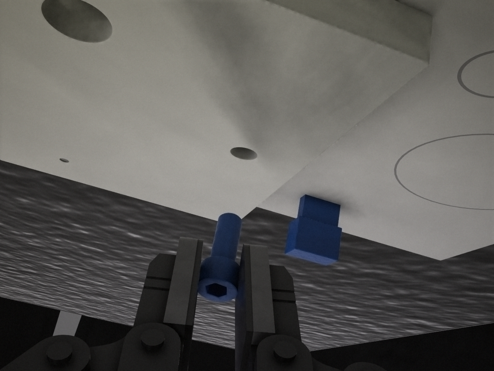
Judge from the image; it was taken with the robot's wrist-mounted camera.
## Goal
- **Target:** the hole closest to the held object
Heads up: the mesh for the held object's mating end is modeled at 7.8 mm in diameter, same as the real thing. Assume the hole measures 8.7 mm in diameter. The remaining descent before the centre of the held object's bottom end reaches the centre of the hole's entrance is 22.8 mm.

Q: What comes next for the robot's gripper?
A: Swing the held object's back end 21° to the far side, pivoting on its leading end. Shift the held object 2 mm to the near side. Then push it straight in.
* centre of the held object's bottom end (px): [230, 219]
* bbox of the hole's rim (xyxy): [230, 147, 256, 160]
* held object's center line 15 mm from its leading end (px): [223, 257]
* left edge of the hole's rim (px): [230, 151]
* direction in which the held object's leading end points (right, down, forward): [0.13, -0.72, 0.69]
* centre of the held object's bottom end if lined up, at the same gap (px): [230, 218]
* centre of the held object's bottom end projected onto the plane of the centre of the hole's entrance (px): [243, 156]
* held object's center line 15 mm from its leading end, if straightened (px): [221, 265]
